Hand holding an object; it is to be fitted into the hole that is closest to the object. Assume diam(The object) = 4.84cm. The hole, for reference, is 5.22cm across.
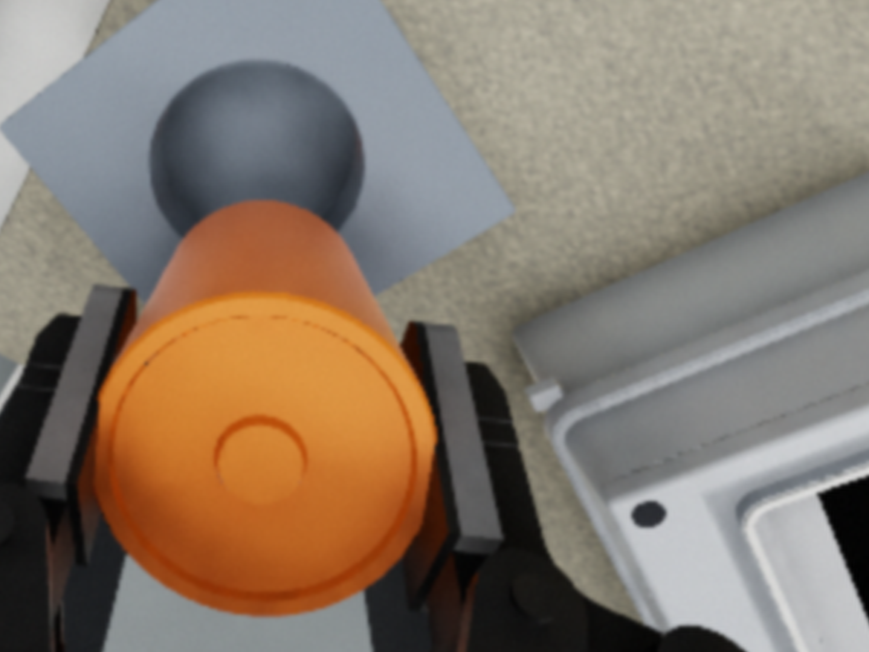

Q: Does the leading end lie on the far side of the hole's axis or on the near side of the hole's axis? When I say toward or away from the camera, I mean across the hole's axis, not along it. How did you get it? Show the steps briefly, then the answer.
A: Leading end at (262, 296), hole at (255, 169)
Gap along the axis ≈ 8.6 mm
Pushed straight in, it lands at (262, 281)
Its miss has a component of 111.9 px to the far side
Scale that way ≈ 3.72 px/mm
Offset = 111.9 / 3.72 = 30.1 mm
Answer: far side
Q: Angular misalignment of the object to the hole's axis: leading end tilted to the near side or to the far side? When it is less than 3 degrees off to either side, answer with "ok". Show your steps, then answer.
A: If it were straight, the object would be seen about 26° from end-on
It's seen about 16° from end-on
Its rear end leans 26 - 16 = 10° to the near side, so its leading end points to the far side
Answer: far side
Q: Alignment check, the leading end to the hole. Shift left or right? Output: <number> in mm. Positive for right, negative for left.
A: -3.2
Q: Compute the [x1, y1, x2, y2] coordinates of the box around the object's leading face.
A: [165, 200, 360, 388]
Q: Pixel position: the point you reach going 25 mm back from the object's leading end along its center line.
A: (262, 329)
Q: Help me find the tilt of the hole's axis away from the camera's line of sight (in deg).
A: 16 degrees
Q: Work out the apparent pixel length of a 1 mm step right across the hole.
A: 4.1
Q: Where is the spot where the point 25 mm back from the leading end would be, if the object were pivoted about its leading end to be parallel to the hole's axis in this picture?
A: (260, 348)
